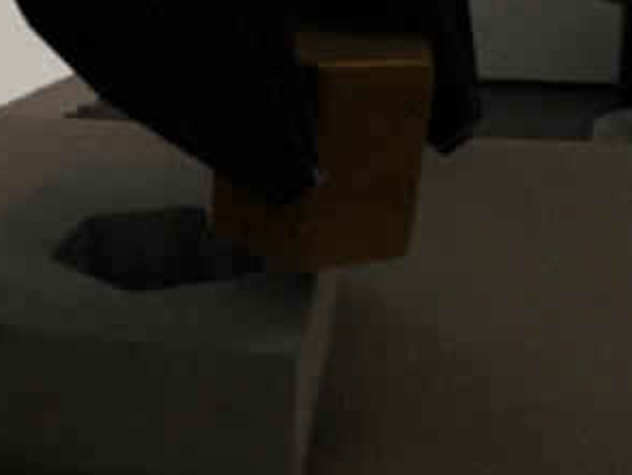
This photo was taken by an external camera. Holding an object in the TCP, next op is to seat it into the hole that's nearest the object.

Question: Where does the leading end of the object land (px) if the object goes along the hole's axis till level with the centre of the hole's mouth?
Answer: [312, 255]
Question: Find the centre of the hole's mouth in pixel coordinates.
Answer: [164, 243]
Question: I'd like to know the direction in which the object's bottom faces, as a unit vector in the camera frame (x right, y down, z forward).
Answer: [-0.06, 0.97, 0.25]
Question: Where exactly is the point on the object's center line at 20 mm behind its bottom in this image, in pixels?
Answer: [330, 36]
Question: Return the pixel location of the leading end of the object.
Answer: [313, 225]
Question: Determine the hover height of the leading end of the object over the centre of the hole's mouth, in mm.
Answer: 3.4 mm
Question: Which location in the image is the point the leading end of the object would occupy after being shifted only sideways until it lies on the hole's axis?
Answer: [163, 214]
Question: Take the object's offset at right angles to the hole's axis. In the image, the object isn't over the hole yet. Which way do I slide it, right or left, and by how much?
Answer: Left, 15.7 mm
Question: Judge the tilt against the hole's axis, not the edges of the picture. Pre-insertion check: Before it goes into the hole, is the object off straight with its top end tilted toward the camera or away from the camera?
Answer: Its top end is tilted 4° toward the camera.
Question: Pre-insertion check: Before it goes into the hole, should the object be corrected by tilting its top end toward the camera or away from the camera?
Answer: Its top end should be tilted 4° away from the camera.
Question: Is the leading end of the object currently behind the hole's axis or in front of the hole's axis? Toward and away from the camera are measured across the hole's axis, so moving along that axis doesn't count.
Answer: In front
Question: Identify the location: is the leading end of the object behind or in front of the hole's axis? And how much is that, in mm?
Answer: In front, 3.5 mm
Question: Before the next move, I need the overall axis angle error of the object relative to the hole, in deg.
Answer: 6 degrees
